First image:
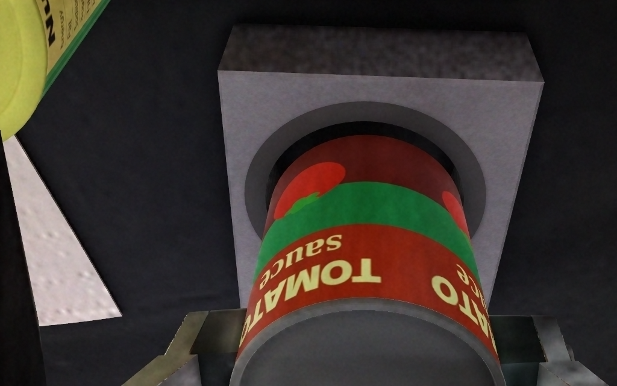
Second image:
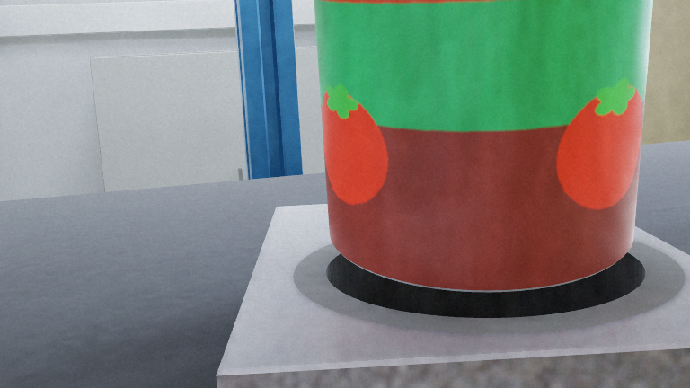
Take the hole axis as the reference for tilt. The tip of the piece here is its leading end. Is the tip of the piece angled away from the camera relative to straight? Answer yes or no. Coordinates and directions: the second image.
yes
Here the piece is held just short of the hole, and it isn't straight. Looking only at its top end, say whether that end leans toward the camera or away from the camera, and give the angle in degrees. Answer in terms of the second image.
Toward the camera, 9°
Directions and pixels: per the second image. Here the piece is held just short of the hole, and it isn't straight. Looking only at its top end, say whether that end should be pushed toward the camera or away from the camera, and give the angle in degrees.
Away from the camera, 9°
